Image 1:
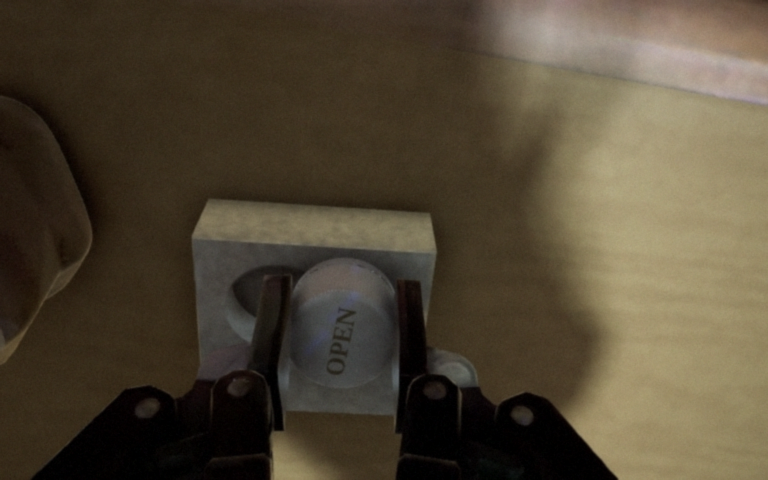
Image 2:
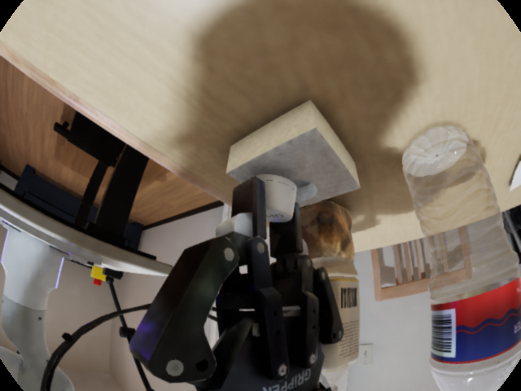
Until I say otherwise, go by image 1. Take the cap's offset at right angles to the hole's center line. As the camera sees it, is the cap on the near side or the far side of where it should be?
the near side
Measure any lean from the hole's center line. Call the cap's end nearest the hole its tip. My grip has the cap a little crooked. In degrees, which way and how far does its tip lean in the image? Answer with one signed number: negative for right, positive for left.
-2°
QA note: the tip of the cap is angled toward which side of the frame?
Right
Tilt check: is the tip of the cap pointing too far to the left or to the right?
right
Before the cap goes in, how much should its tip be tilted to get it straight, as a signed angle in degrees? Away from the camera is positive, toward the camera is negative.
-10°
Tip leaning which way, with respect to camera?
Away from the camera.
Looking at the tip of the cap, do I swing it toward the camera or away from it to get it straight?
Toward
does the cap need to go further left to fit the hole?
yes
